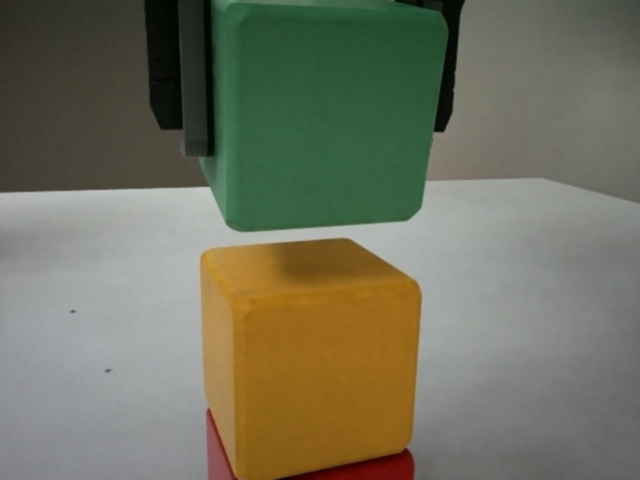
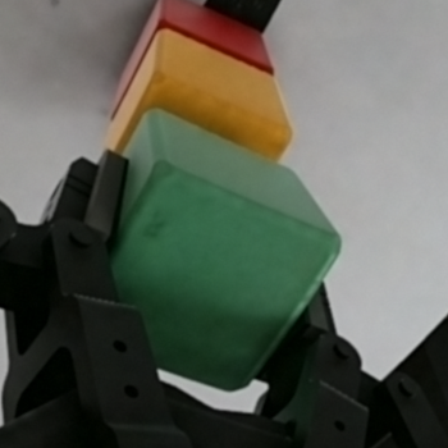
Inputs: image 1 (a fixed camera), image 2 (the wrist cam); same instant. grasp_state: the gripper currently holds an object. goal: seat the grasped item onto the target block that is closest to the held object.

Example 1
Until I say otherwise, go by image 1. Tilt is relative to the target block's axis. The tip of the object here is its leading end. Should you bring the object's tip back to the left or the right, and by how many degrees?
The right, 3°

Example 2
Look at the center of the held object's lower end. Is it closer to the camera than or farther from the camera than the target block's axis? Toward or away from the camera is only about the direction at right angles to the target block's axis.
Farther

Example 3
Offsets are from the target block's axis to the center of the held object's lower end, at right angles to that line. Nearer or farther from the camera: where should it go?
nearer

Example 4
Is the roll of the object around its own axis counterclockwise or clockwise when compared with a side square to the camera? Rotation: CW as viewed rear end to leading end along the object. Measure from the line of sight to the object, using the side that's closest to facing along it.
Counterclockwise

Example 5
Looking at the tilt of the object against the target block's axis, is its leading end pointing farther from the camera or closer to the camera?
Farther

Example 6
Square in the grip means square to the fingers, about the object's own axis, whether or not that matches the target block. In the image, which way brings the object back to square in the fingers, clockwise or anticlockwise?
clockwise

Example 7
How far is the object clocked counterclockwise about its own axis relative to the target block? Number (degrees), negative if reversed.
-2

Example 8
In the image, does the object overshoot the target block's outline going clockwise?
Yes.
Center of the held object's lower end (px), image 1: (301, 192)
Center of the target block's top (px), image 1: (303, 263)
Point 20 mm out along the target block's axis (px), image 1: (304, 188)
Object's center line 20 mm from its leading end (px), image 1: (305, 118)
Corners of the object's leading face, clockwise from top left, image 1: (198, 166), (353, 161), (421, 223), (228, 237)
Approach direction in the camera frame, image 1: [-0.02, 0.97, 0.26]
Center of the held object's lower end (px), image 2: (185, 208)
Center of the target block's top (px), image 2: (192, 168)
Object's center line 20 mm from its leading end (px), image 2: (192, 239)
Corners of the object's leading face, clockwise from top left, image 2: (149, 102), (296, 170), (216, 300), (73, 241)
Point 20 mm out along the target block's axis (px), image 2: (192, 203)
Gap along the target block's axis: 18.3 mm
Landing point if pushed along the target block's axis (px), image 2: (185, 176)
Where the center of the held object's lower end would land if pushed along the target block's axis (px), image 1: (300, 259)

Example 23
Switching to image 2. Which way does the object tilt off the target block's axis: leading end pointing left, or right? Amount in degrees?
6° left

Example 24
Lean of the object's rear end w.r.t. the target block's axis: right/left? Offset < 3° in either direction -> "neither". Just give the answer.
Right

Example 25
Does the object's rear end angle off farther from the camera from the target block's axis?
No
